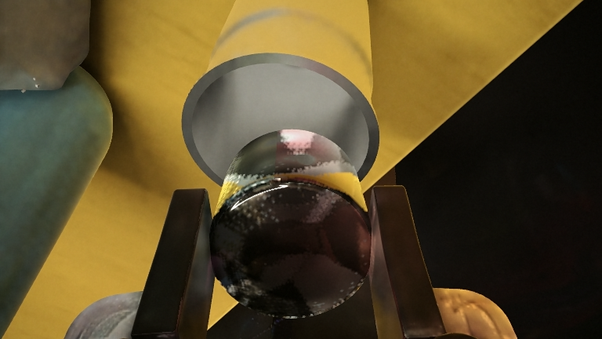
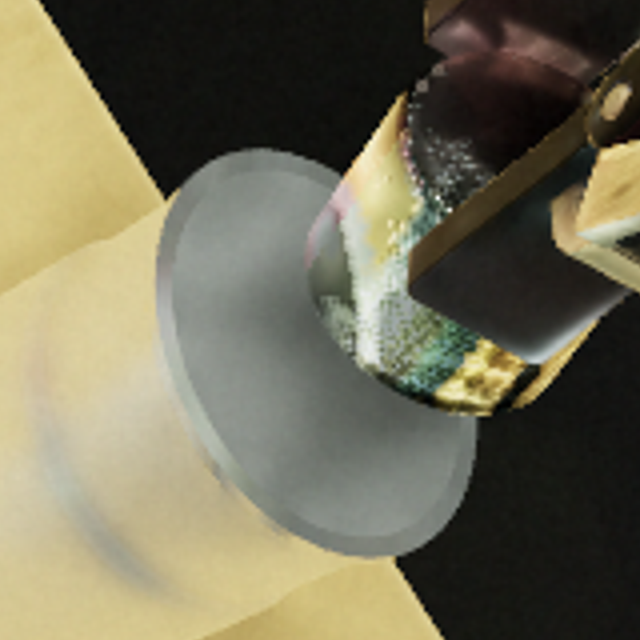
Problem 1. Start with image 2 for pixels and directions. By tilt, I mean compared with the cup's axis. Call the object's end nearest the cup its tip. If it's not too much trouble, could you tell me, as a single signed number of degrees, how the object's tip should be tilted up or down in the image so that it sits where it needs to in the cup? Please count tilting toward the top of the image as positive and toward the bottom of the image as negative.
+19°

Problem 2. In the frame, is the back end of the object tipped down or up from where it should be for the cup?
up

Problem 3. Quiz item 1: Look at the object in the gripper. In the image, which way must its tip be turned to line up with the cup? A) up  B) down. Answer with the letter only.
A

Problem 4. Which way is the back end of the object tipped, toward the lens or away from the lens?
Toward the lens

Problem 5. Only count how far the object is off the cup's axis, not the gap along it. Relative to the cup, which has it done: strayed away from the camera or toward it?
away
